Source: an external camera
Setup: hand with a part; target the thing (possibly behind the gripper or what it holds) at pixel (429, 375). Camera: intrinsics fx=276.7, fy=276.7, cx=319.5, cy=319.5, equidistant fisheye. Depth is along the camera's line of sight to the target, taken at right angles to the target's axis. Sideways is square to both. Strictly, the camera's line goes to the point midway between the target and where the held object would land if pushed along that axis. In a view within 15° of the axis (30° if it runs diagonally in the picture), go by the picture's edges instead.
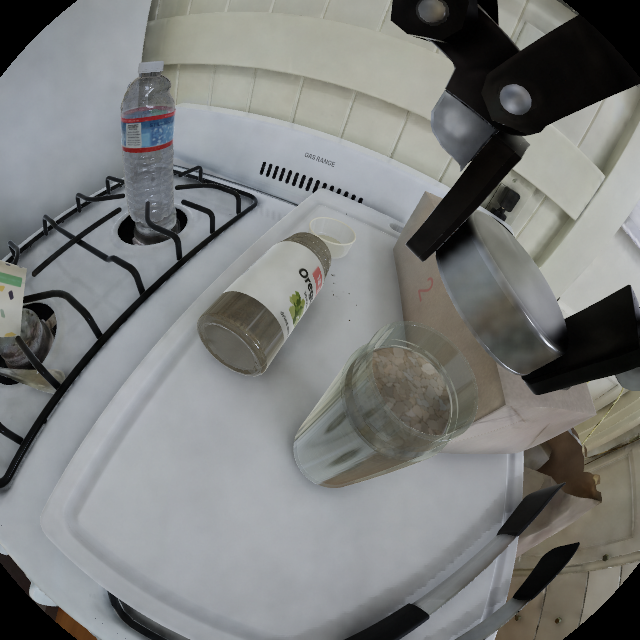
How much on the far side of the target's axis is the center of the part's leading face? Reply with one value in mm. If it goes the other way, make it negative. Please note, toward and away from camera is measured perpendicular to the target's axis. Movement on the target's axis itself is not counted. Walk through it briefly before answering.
Leading end at [492, 300], target at [429, 375]
Gap along the axis ≈ 22.1 mm
Pushed straight on, it lands at [448, 345]
Its miss has a component of 34.0 px further from the camera
Scale that way ≈ 2.12 px/mm
Offset = 34.0 / 2.12 = 16.0 mm
Answer: 16.0
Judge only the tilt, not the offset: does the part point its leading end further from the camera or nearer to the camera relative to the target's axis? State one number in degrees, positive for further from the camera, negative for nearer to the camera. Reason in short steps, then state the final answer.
Leading end at [492, 300]
10 mm back along its center line: [519, 280]
If it were straight, that would be at [514, 275]
The difference has a component of 0.5 px further from the camera
At about 1.08 px/mm, that's 0.5 / 1.08 = 0.5 mm
Its tail end leans asin(0.5 / 10) = 3° that way, so its leading end points nearer to the camera
Answer: -3
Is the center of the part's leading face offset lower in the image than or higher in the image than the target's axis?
Higher
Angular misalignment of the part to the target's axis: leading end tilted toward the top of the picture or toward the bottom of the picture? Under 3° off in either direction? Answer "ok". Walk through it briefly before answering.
Leading end at [492, 300]
10 mm back along its center line: [519, 280]
If it were straight, that would be at [514, 275]
The difference has a component of 6.8 px toward the bottom of the picture
At about 3.79 px/mm, that's 6.8 / 3.79 = 1.8 mm
Its tail end leans asin(1.8 / 10) = 10° that way, so its leading end points toward the top of the picture
Answer: Up
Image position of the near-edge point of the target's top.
[385, 412]
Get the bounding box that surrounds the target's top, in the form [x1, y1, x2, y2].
[366, 319, 478, 441]
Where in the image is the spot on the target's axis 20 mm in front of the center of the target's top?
[474, 333]
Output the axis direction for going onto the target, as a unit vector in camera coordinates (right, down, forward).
[-0.27, 0.62, 0.74]
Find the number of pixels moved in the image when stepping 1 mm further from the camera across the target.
2.5
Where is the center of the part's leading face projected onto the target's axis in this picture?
[479, 327]
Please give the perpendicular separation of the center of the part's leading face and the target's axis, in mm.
16.3 mm
